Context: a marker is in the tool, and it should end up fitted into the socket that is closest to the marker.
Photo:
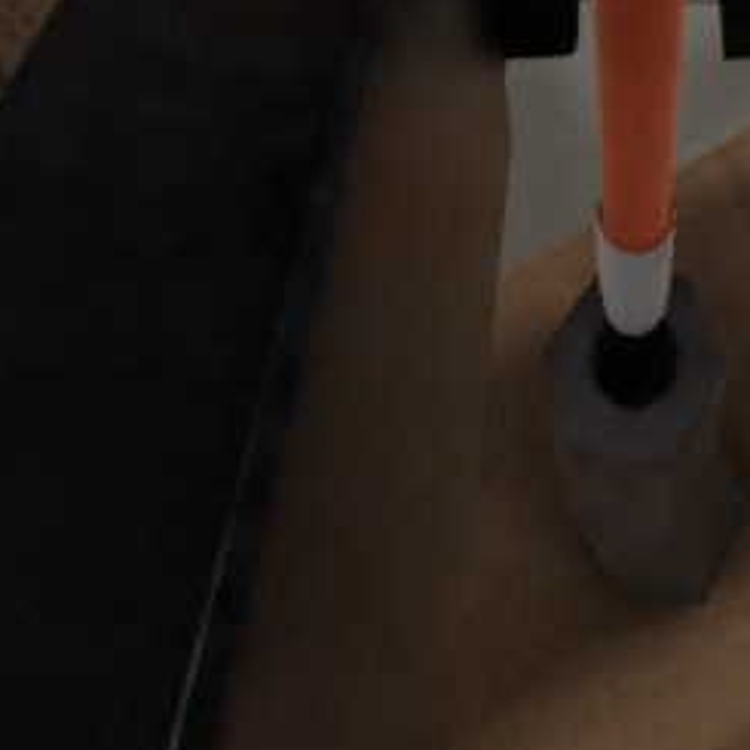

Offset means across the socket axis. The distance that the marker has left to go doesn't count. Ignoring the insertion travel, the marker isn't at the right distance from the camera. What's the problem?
It's too far from the camera.
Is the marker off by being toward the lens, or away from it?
Away from the lens, 2.5 mm.
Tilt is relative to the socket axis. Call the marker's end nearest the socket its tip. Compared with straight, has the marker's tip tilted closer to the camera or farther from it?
Farther from the camera.
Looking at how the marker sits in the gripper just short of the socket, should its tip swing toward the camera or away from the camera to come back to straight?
Its tip should swing 8.9° toward the camera.
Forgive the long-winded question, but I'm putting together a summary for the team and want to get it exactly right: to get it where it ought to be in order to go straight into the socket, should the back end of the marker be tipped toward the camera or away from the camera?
Away
